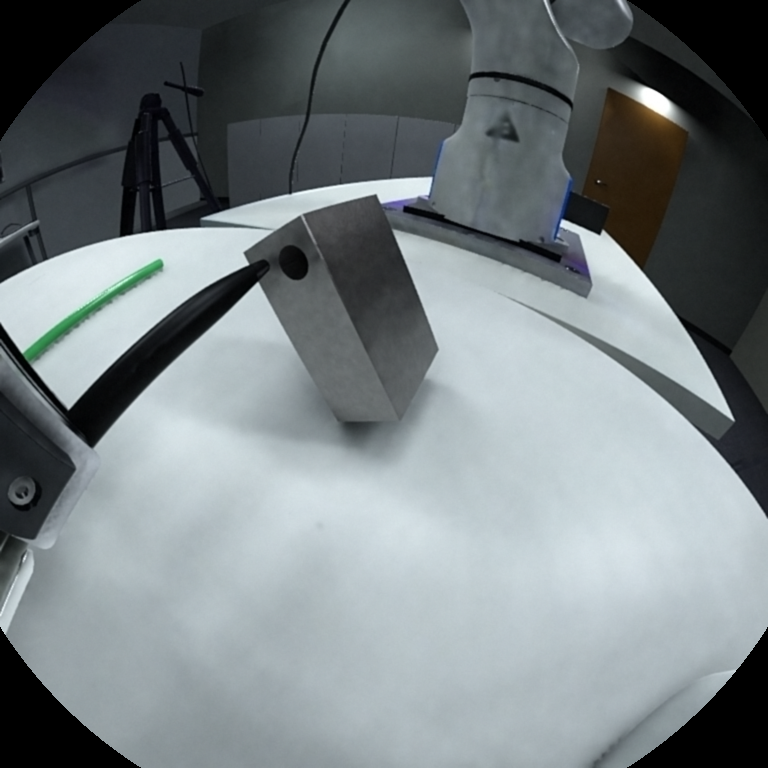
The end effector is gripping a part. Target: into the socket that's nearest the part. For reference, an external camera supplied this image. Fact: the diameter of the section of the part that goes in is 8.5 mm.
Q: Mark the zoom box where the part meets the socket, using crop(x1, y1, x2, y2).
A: crop(150, 210, 330, 390)
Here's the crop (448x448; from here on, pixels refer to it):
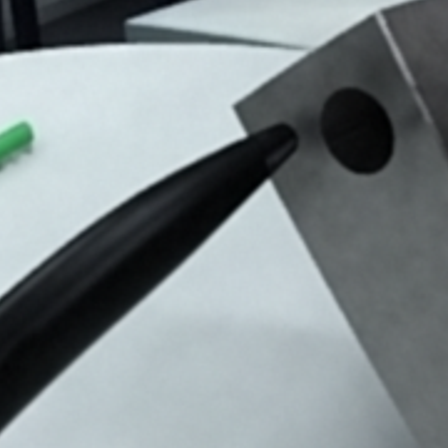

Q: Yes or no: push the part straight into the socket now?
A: No. Swing the part's back end 5° toward the top of the picture and 3° toward the viewer, pivoting on its leading end. Move the part 2.9 mm toward the bottom of the picture and 7.8 mm toward the viewer. Then push it straight in.

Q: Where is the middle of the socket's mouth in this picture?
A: (356, 131)

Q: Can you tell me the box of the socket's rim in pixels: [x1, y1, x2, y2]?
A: [320, 87, 394, 175]

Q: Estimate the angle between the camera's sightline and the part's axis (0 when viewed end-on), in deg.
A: 52

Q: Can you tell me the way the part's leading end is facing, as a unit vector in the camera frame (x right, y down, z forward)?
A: [0.42, -0.67, 0.61]

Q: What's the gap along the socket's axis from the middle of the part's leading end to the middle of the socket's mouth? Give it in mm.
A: 1.5 mm

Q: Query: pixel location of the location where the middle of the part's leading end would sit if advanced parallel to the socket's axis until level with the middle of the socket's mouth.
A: (297, 131)

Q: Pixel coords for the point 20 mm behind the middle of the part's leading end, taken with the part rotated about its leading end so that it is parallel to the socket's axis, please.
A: (143, 217)

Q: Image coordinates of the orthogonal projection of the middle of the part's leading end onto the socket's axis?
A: (347, 136)
